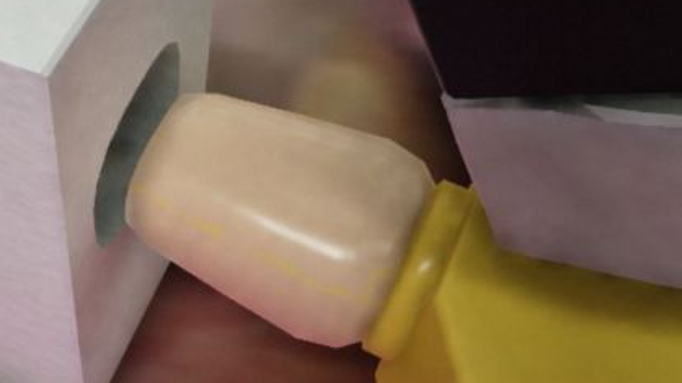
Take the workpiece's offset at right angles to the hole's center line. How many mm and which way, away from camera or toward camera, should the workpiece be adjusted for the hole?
4.5 mm toward the camera.

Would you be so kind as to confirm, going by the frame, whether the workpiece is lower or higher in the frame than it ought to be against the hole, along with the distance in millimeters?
Lower, 0.9 mm

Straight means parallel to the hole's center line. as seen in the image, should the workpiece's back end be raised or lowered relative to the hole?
it should be raised.

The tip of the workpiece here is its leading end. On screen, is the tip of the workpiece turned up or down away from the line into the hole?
up

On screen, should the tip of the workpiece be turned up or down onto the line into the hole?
down
